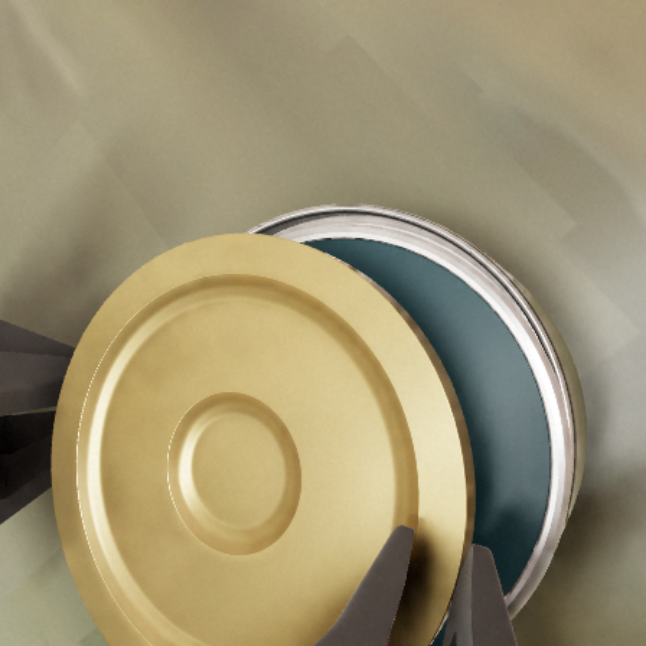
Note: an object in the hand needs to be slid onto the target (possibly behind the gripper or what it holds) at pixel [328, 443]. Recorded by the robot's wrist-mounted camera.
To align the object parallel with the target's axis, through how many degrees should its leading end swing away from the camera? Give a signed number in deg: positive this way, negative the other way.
+4
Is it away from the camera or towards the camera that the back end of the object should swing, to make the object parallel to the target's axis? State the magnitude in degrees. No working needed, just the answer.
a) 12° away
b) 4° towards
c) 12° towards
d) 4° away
b
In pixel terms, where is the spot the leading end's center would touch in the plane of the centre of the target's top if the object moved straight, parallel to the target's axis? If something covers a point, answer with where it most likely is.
(260, 464)
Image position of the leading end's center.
(243, 469)
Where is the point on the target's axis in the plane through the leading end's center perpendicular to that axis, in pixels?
(314, 447)
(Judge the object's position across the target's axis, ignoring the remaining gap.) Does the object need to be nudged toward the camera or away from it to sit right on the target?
Toward it
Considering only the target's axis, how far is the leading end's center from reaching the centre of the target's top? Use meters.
0.0083 m
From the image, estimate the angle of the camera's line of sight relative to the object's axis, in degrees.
33°
